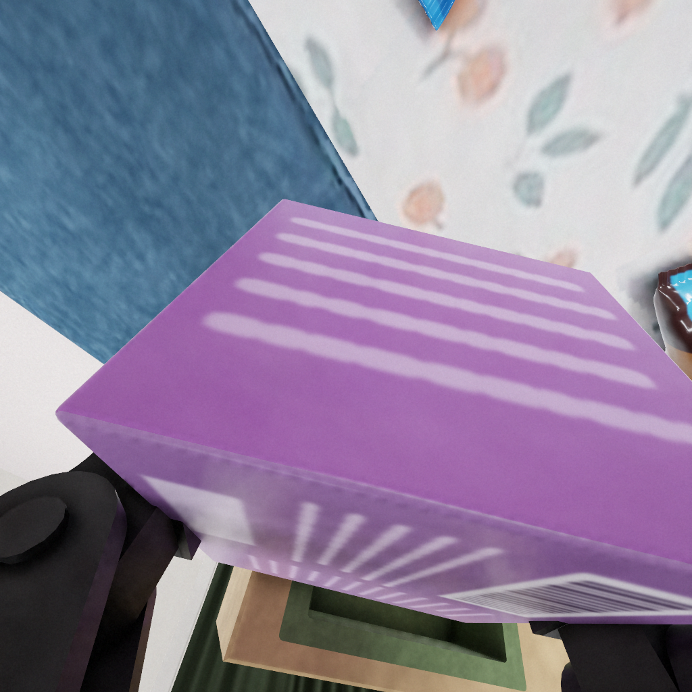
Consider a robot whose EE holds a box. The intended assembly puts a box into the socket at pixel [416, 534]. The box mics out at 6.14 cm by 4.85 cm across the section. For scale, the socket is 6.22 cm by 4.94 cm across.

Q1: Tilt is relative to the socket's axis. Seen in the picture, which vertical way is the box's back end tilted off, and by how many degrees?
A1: Up, 10.5°
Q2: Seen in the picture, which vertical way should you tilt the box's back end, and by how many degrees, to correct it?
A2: Down, 10.5°
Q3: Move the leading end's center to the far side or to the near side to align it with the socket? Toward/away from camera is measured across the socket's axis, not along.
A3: far side
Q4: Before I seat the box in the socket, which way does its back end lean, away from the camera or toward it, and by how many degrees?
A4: Toward the camera, by 10.8 degrees.
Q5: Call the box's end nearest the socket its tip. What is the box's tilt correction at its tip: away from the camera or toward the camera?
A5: The tip needs 10.8° toward the camera.
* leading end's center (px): (354, 484)
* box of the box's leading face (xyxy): [211, 393, 467, 623]
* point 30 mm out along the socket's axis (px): (486, 528)
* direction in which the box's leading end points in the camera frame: [-0.17, 0.69, 0.70]
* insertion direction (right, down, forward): [-0.38, 0.55, 0.74]
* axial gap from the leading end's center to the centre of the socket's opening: 0.010 m
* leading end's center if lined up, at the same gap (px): (435, 532)
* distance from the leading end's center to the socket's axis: 0.029 m
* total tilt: 15.1°
